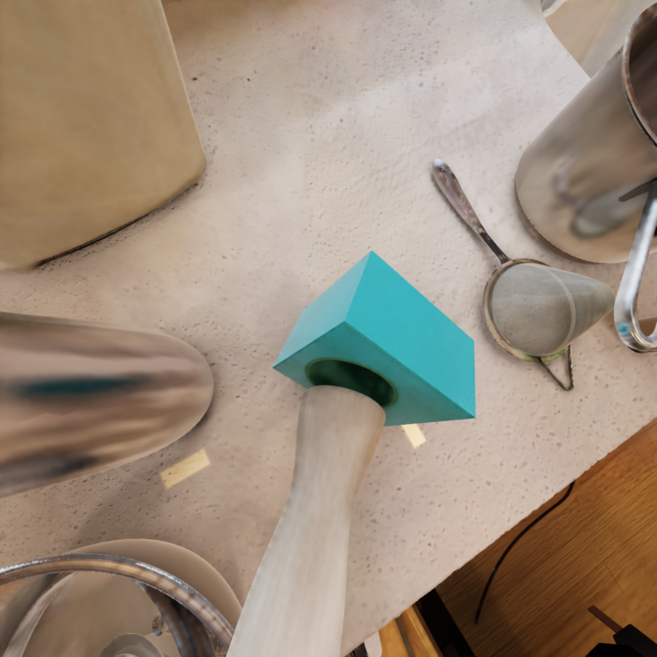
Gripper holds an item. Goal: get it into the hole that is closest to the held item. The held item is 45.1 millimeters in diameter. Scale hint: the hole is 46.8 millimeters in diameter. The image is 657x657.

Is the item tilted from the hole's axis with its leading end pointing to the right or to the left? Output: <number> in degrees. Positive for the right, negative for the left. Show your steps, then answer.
Leading end at [344, 402]
50 mm back along its center line: [317, 512]
If it were straight, that would be at [311, 510]
The difference has a component of 6.4 px to the right
At about 2.39 px/mm, that's 6.4 / 2.39 = 2.7 mm
Its back end leans asin(2.7 / 50) = 3° that way, so its leading end points to the left
=> -3
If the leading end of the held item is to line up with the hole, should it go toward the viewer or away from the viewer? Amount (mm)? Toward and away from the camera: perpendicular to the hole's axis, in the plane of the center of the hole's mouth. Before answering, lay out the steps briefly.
Leading end at [344, 402], hole at [349, 385]
Gap along the axis ≈ 6.9 mm
Pushed straight in, it lands at [347, 391]
Its miss has a component of 6.4 px away from the viewer
Scale that way ≈ 0.78 px/mm
Offset = 6.4 / 0.78 = 8.2 mm
=> 8.2 mm toward
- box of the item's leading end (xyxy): [306, 382, 384, 419]
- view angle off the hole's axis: 65°
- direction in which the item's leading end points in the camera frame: [0.27, -0.76, 0.59]
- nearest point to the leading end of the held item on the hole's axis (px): [345, 397]
